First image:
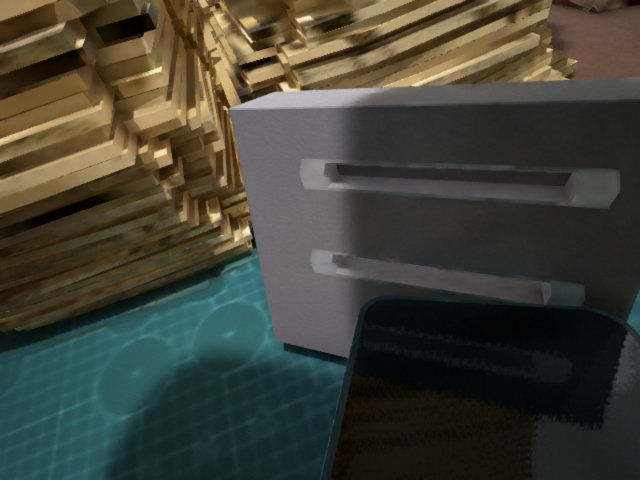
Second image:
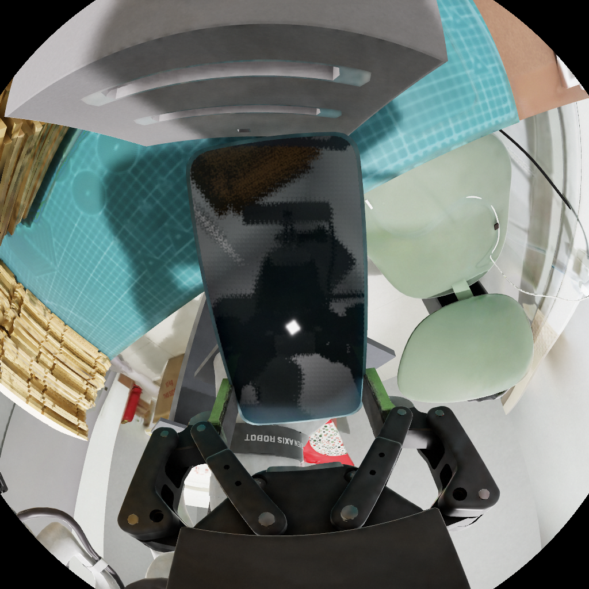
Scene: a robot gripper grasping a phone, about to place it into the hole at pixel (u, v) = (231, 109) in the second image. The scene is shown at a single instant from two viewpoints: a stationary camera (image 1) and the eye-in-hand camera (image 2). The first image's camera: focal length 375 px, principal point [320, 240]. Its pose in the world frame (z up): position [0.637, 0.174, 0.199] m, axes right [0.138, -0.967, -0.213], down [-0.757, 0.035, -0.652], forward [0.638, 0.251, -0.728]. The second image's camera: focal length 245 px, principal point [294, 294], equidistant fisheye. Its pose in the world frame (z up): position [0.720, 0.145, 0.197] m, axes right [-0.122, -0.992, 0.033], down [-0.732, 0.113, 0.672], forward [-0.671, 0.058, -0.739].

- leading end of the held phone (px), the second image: [269, 136]
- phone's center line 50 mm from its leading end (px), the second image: [280, 239]
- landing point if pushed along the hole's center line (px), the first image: [481, 284]
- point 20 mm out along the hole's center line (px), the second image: [228, 147]
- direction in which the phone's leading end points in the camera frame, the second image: [-0.10, -0.94, -0.33]
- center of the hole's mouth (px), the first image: [430, 277]
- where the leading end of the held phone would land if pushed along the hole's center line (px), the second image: [271, 109]
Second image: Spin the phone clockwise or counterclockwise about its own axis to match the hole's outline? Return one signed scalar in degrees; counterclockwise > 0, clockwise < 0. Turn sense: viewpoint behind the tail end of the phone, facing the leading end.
-1
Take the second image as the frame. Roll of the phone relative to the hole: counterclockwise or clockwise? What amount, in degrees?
counterclockwise, 1 deg
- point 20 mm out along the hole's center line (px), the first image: [422, 309]
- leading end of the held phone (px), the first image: [479, 309]
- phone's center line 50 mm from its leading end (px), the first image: [509, 438]
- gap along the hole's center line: 15 mm
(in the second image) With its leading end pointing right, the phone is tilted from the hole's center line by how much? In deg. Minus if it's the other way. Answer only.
-8
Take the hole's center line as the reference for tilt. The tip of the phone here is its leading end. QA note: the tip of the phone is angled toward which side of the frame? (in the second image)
Left
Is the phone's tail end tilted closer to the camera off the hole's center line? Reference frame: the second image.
yes
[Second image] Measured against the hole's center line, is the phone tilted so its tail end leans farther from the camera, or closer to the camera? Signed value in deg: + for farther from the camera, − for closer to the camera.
-5
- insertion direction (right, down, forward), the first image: [0.37, -0.48, 0.79]
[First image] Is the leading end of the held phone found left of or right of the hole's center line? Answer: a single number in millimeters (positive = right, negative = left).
19
